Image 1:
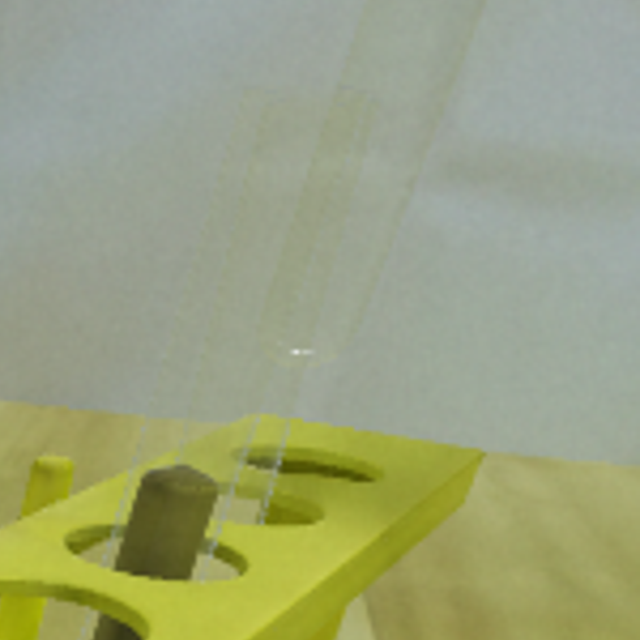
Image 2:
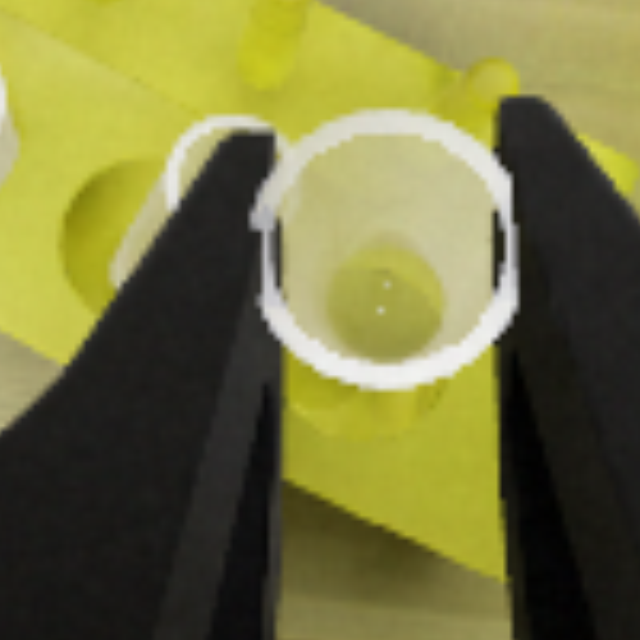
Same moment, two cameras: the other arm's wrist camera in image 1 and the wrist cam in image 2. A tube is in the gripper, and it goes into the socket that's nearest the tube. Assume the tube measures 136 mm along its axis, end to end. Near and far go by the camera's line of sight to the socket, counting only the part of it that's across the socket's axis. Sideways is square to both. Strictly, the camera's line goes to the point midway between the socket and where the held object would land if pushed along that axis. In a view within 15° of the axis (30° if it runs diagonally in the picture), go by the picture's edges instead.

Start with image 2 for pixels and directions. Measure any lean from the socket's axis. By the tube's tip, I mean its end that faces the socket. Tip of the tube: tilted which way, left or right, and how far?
6° to the right
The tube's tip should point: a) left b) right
a
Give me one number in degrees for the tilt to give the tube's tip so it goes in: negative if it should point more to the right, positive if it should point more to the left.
+6°
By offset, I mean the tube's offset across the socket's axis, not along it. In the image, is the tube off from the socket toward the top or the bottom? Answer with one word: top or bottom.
top
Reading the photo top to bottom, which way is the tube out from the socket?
Toward the top
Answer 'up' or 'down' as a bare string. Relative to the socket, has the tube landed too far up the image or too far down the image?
up
